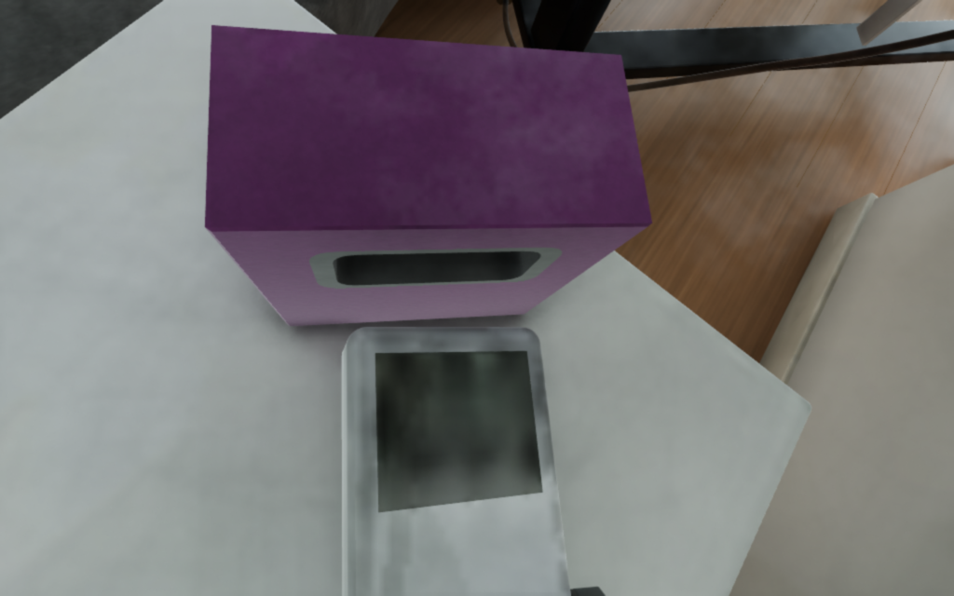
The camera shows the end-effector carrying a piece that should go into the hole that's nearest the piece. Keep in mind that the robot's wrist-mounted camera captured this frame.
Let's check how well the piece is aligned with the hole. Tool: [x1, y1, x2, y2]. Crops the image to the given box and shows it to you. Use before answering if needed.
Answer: [160, 16, 740, 596]
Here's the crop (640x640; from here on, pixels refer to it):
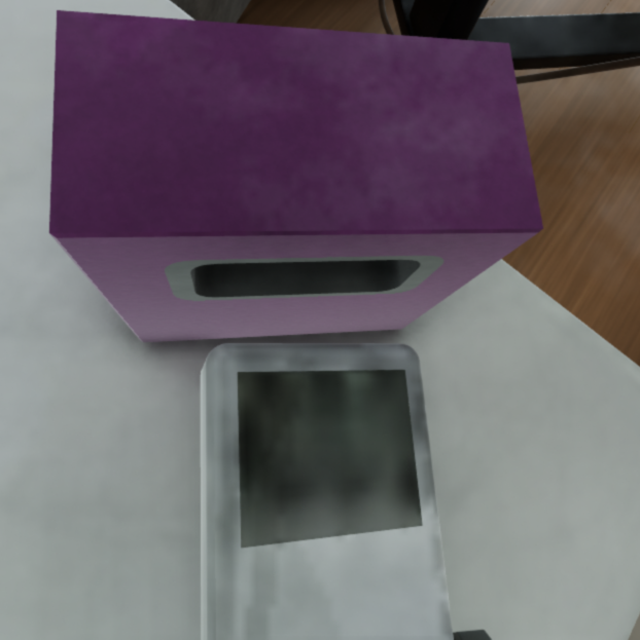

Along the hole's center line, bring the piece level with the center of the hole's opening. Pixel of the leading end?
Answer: (304, 271)

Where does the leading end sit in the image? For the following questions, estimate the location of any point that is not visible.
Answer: (310, 350)

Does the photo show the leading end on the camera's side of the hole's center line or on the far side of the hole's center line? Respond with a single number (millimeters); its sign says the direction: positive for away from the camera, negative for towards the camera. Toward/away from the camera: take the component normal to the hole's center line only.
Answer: -6

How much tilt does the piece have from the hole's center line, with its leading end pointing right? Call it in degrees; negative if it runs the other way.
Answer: 1

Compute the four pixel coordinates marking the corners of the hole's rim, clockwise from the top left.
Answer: (188, 264), (427, 259), (394, 291), (196, 298)

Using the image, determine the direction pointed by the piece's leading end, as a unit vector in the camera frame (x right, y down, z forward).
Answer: [-0.08, -0.95, 0.29]

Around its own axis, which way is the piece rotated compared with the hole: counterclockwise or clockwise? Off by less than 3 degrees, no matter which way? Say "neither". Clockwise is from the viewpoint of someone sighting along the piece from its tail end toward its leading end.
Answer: clockwise

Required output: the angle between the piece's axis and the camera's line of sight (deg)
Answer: 77 degrees

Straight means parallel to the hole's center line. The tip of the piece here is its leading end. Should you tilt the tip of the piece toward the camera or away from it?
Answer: toward

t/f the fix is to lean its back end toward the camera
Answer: false

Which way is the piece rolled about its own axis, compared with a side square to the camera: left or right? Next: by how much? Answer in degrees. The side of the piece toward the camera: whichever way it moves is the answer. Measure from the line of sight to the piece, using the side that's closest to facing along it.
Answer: right, 16 degrees

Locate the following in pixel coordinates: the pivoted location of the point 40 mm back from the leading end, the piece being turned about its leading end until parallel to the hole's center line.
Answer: (327, 565)

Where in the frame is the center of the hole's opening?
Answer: (306, 279)

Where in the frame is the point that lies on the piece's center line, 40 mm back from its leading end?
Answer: (323, 568)

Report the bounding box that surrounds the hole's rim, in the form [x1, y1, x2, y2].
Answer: [188, 259, 427, 298]
